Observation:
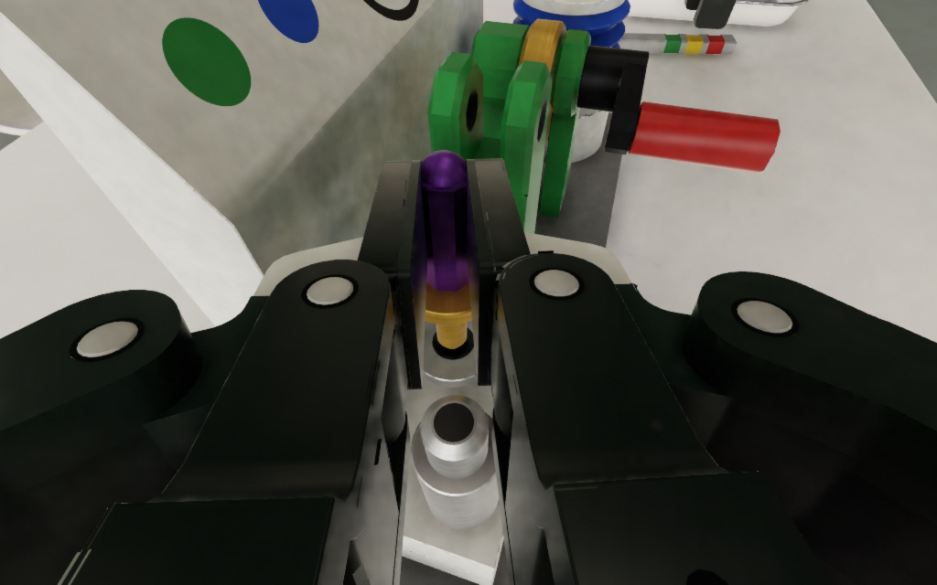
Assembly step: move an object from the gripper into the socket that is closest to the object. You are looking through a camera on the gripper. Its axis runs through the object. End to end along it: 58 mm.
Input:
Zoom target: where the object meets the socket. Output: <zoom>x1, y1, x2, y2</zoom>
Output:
<zoom>380, 250, 580, 450</zoom>
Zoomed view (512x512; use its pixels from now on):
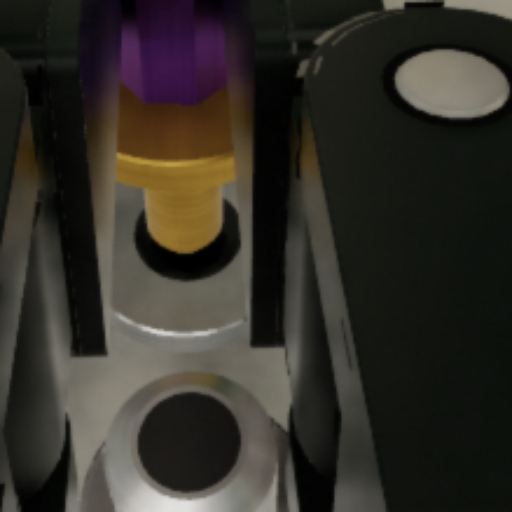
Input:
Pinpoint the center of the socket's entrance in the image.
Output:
[188, 233]
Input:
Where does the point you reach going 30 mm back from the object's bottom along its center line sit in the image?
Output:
[175, 41]
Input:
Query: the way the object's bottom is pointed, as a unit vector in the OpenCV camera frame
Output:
[0.00, 0.65, 0.76]
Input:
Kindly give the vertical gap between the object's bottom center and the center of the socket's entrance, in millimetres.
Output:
8.2 mm
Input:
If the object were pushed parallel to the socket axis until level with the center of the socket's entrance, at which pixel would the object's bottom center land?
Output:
[189, 274]
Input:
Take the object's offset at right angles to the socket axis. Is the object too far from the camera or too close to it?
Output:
Too close to the camera, by 5.4 mm.
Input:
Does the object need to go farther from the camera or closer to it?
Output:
Farther from the camera, by 5.4 mm.
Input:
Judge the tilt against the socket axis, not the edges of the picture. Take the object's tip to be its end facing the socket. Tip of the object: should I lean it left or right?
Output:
Right.
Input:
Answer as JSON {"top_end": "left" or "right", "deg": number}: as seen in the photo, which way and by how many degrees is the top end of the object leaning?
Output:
{"top_end": "right", "deg": 1.7}
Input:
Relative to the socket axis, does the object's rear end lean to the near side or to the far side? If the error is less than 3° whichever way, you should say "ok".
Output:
ok
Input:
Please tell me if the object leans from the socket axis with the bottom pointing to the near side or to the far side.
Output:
Near side
